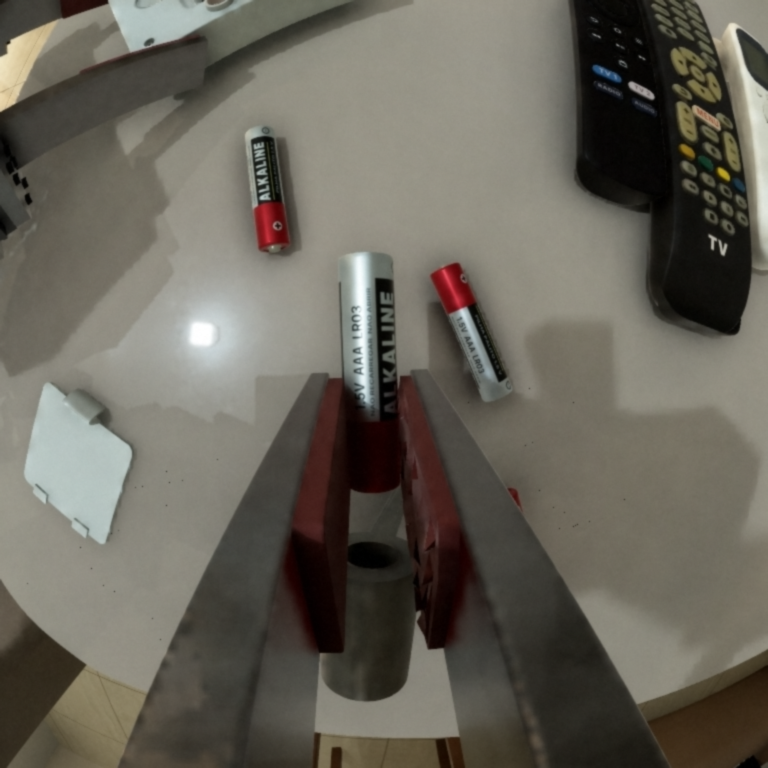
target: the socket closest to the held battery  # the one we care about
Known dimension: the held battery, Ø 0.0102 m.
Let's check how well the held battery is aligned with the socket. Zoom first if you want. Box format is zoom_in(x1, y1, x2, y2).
zoom_in(200, 250, 580, 630)
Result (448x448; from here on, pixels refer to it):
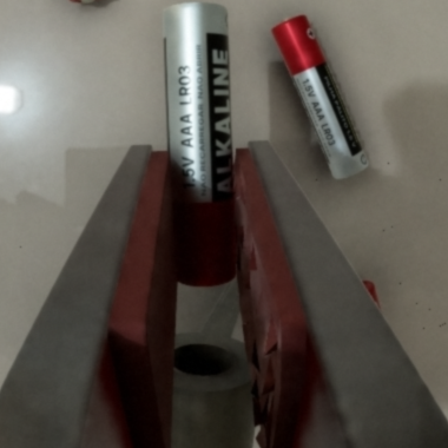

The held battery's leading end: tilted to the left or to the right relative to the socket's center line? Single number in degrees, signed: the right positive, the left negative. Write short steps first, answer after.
Leading end at (205, 283)
30 mm back along its center line: (198, 98)
If it were straight, that would be at (216, 98)
The difference has a component of 18.6 px to the left
At about 6.44 px/mm, that's 18.6 / 6.44 = 2.9 mm
Its rear end leans asin(2.9 / 30) = 6° that way, so its leading end points to the right
Final answer: 6

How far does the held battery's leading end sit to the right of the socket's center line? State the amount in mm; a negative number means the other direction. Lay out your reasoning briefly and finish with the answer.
Leading end at (205, 283), socket at (201, 358)
Gap along the axis ≈ 12.8 mm
Pushed straight in, it lands at (201, 350)
Its miss has a component of 0.6 px to the left
Scale that way ≈ 5.88 px/mm
Offset = 0.6 / 5.88 = 0.1 mm
Final answer: -0.1

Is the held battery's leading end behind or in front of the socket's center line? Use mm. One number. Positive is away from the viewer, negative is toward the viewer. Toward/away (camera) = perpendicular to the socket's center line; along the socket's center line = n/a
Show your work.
Leading end at (205, 283), socket at (201, 358)
Gap along the axis ≈ 12.8 mm
Pushed straight in, it lands at (201, 350)
Its miss has a component of 7.8 px away from the viewer
Scale that way ≈ 2.79 px/mm
Offset = 7.8 / 2.79 = 2.8 mm
Final answer: 2.8

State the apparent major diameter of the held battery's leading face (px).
61

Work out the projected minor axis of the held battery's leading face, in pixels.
22

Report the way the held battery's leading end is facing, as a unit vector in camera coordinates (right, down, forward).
[0.04, 0.99, 0.10]

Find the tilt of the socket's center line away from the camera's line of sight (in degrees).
60

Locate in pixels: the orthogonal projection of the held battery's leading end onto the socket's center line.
(205, 289)

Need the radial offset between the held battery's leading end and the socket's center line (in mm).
2.8
